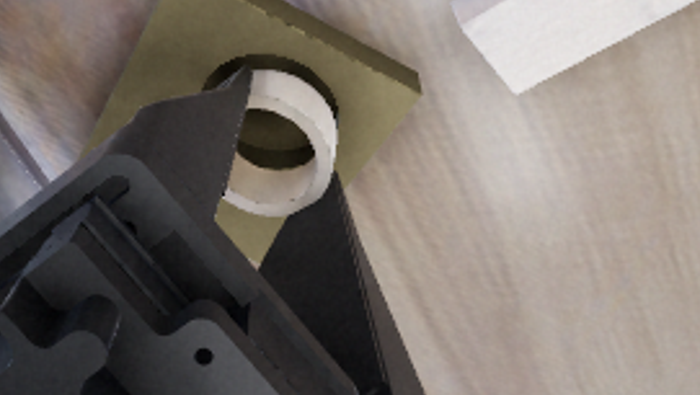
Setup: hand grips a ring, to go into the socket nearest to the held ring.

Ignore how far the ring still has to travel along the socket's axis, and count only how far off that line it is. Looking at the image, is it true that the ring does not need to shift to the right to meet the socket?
Yes
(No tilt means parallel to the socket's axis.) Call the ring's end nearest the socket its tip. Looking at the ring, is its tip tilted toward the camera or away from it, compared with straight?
away
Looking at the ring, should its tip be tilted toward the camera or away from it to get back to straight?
toward
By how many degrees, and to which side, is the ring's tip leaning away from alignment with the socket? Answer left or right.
5 degrees, right
